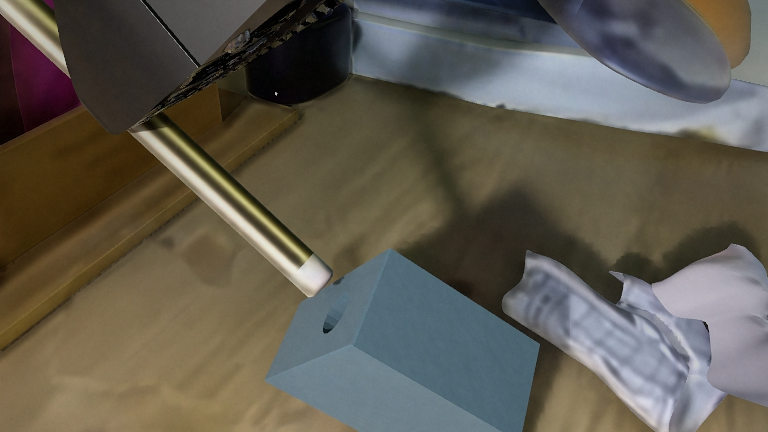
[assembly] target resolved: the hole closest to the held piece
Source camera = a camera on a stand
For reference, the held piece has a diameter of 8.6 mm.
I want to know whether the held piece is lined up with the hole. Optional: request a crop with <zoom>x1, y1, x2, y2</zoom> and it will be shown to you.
<zoom>200, 200, 360, 360</zoom>
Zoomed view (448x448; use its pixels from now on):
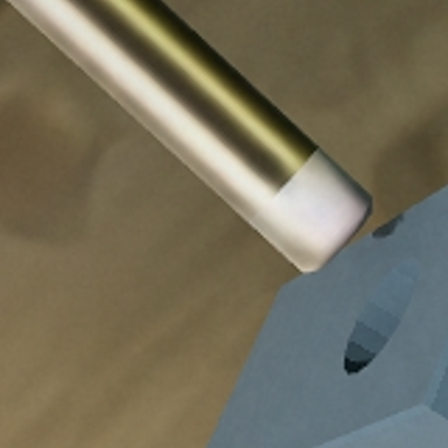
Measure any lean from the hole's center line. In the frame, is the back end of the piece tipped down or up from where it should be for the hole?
up
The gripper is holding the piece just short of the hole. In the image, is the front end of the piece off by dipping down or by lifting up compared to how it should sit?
down
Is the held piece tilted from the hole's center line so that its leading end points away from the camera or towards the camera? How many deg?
towards, 8°
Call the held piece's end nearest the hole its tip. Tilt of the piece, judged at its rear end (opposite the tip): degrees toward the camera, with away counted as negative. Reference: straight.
-8°
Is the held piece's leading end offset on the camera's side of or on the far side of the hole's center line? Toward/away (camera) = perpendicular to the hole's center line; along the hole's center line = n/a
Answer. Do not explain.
far side
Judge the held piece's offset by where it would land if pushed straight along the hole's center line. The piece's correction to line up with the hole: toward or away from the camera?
Toward
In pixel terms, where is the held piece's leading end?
(344, 240)
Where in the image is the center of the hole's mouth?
(381, 315)
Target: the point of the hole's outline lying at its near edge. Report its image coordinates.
(398, 326)
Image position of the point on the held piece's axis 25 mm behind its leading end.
(122, 34)
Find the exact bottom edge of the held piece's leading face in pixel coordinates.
(309, 278)
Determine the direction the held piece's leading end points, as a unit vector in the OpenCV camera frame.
[0.72, 0.69, 0.10]
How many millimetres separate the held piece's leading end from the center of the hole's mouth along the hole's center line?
4.9 mm
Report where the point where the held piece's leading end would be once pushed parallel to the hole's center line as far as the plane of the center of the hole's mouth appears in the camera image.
(392, 268)
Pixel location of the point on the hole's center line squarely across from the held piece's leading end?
(331, 285)
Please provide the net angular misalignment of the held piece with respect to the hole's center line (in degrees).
14°
